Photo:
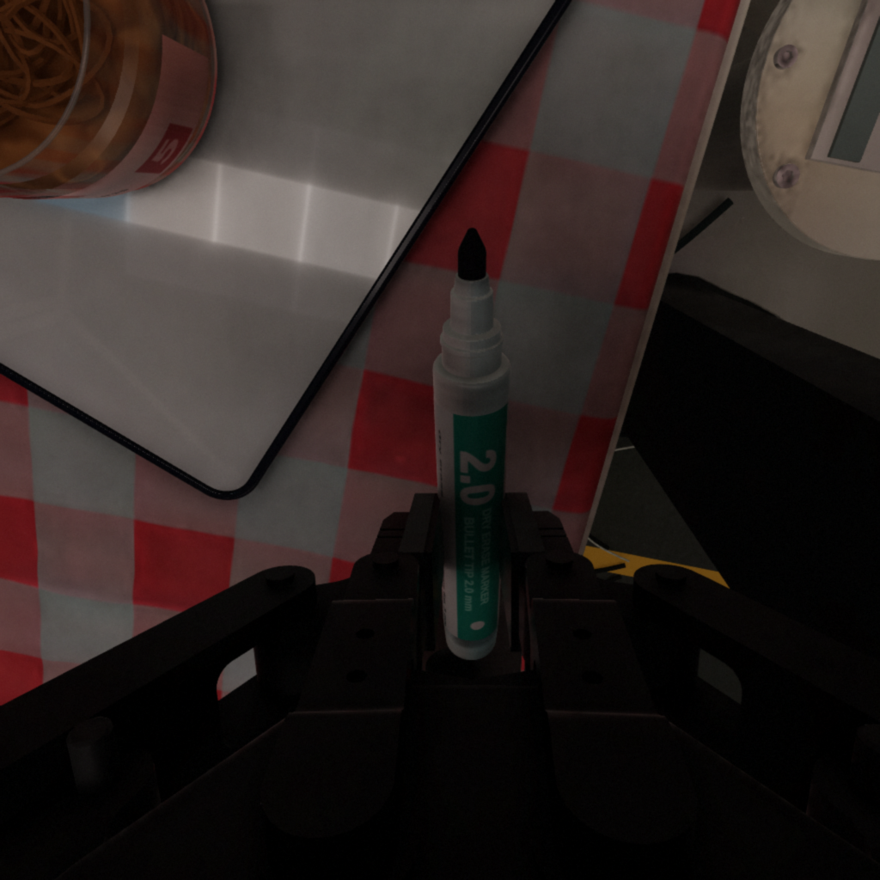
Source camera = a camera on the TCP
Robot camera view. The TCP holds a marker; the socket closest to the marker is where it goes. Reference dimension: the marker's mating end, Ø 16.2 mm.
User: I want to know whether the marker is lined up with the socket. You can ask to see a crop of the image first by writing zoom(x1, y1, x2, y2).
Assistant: zoom(310, 370, 660, 720)
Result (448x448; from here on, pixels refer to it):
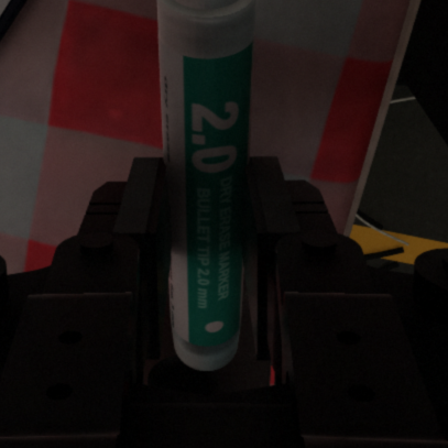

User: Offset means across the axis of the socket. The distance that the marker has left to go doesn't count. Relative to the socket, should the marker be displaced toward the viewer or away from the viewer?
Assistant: Toward the viewer

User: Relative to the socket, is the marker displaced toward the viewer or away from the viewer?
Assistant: Away from the viewer

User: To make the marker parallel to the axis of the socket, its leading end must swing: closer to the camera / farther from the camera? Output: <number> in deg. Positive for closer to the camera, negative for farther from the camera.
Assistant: 16.7
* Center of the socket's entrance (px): [183, 379]
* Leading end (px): [205, 345]
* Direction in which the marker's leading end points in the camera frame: [0.03, 0.78, 0.63]
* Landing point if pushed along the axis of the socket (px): [205, 367]
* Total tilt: 16.7°
